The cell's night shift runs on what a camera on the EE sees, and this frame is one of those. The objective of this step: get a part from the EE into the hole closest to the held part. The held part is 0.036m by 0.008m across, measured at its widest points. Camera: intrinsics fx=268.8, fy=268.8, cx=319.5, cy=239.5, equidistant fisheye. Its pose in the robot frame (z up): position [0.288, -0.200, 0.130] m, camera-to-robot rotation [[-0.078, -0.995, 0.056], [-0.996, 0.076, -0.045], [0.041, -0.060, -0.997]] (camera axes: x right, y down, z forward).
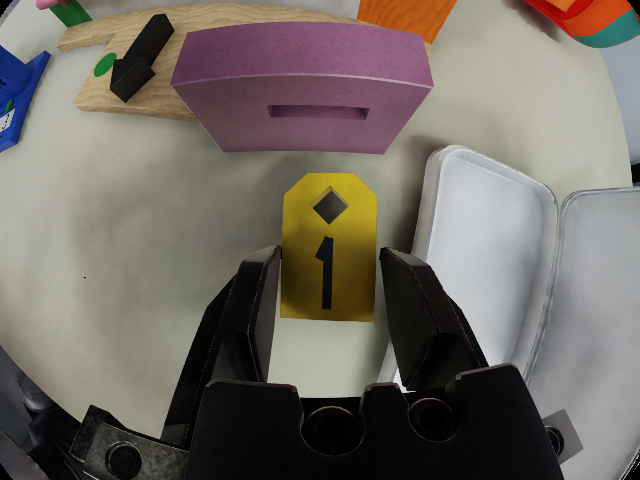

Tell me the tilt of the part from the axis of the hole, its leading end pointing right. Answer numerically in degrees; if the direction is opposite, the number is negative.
1

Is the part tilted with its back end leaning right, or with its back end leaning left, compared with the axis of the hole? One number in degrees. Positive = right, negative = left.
-1

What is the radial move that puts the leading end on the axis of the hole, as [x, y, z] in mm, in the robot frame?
[0.5, 5.8, 14.5]

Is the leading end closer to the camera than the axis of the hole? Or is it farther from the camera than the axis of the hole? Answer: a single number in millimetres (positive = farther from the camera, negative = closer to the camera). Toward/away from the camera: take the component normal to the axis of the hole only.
14.8

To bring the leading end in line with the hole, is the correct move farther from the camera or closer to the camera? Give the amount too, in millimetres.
closer, 14.8 mm

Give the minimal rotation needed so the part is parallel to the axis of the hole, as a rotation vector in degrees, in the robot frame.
[0, -1, 1]

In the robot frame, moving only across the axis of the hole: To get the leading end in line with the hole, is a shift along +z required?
yes

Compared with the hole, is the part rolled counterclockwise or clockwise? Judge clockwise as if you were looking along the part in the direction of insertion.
counterclockwise

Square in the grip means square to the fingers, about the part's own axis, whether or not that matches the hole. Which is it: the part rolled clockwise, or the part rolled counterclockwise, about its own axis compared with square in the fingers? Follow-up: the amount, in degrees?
counterclockwise, 9 deg

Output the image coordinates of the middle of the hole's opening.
[318, 111]

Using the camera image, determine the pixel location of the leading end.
[330, 175]

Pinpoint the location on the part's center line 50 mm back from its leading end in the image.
[327, 301]

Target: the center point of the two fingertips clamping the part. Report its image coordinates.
[328, 257]

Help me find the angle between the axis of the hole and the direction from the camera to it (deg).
59 deg

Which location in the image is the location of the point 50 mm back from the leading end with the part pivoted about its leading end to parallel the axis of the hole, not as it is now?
[329, 301]

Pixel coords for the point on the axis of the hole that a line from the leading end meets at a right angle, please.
[317, 162]
